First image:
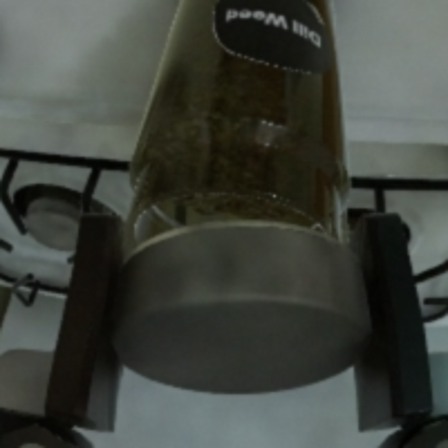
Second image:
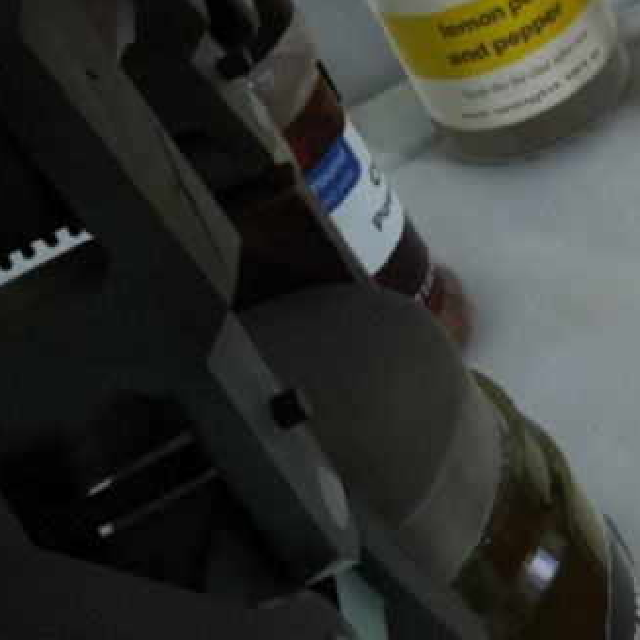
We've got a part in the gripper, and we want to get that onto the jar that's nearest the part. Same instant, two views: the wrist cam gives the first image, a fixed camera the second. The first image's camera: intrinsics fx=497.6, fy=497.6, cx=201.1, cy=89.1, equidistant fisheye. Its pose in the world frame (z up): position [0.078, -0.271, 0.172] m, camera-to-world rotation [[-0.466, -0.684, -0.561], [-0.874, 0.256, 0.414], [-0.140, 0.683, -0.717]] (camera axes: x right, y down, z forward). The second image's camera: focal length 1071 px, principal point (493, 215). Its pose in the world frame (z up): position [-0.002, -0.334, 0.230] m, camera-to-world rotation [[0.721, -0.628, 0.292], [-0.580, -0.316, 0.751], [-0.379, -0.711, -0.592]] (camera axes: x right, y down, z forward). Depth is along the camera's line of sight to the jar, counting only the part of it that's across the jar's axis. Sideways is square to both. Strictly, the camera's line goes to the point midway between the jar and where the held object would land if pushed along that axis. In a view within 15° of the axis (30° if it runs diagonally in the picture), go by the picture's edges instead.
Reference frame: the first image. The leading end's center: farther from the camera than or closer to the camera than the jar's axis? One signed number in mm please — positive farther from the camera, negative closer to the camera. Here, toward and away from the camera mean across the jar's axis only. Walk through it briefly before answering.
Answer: The first image: leading end at (240, 291), jar at (231, 250)
The second image: leading end at (326, 486), jar at (382, 480)
Let g be the gap along the axis, d the offset away from the first image's camera, and s the offset to the right in the first image
s ≈ 2.5 mm
In the first image it looks 7.3 mm out along the axis: 0.88 g + 0.47 d - 0.01 s = 7.3
In the second image it looks -5.8 mm across the axis (right is positive): -0.92 d - 0.39 s = -5.8
Solving: g = 5.5 mm, d = 5.2 mm
Final answer: +5.2
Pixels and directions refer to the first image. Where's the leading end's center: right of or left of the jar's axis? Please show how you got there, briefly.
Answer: Leading end at (240, 291), jar at (231, 250)
Gap along the axis ≈ 5.6 mm
Pushed straight on, it lands at (243, 264)
Its miss has a component of 13.7 px right
Scale that way ≈ 5.43 px/mm
Offset = 13.7 / 5.43 = 2.5 mm
Final answer: Right
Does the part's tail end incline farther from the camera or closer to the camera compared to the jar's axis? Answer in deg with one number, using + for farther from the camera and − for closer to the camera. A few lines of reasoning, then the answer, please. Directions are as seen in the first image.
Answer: If it were straight, the part would be seen about 67° from end-on
It's seen about 61° from end-on
Its tail end leans 67 - 61 = 6° closer to the camera, so its leading end points farther from the camera
Final answer: -6
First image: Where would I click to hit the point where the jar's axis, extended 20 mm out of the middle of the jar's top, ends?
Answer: (217, 356)
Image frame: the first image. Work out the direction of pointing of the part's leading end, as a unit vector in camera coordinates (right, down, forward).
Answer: [0.04, -0.62, 0.79]
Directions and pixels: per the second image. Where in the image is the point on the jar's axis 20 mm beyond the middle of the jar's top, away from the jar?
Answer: (307, 384)
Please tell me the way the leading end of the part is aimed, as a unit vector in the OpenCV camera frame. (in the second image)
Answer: [0.27, 0.69, 0.67]
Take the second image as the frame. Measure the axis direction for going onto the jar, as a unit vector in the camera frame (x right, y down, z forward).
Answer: [0.38, 0.71, 0.59]
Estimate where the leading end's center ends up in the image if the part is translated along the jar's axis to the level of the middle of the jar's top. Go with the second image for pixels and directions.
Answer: (347, 511)
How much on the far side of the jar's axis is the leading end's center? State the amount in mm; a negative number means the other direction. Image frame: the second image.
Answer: -0.1
